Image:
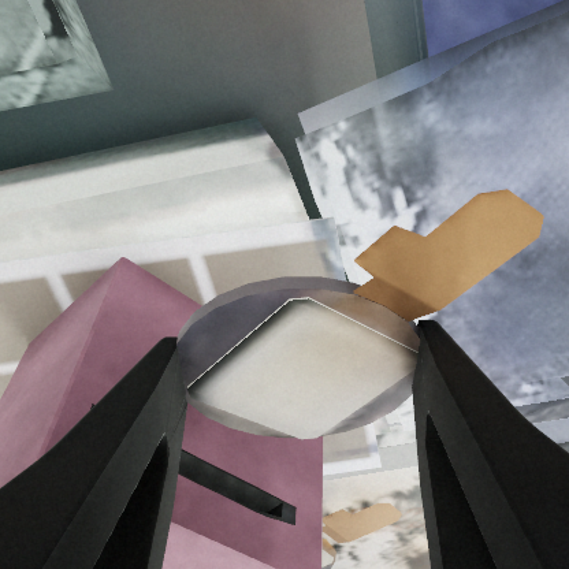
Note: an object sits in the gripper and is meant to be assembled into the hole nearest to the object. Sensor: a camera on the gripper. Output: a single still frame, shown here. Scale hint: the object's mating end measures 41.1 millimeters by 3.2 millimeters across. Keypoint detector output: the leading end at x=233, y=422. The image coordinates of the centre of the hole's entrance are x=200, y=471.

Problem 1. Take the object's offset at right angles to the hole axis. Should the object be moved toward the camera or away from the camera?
away from the camera
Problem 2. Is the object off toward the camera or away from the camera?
toward the camera
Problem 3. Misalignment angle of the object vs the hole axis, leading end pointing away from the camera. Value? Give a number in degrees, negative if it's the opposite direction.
10
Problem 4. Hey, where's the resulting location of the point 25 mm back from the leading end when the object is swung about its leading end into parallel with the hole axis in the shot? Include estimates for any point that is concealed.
x=330, y=350
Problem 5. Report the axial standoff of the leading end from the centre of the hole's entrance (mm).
16.8
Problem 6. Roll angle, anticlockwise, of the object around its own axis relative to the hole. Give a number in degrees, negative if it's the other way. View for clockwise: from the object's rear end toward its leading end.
5
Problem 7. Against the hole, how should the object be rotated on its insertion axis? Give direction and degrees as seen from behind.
Clockwise 5°
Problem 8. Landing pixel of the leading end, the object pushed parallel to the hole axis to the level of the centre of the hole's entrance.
x=175, y=466
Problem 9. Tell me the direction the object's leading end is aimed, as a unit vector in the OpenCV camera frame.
[-0.65, 0.61, 0.45]
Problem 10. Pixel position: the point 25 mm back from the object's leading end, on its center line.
x=316, y=356
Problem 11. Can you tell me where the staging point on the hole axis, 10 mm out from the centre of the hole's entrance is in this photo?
x=234, y=446
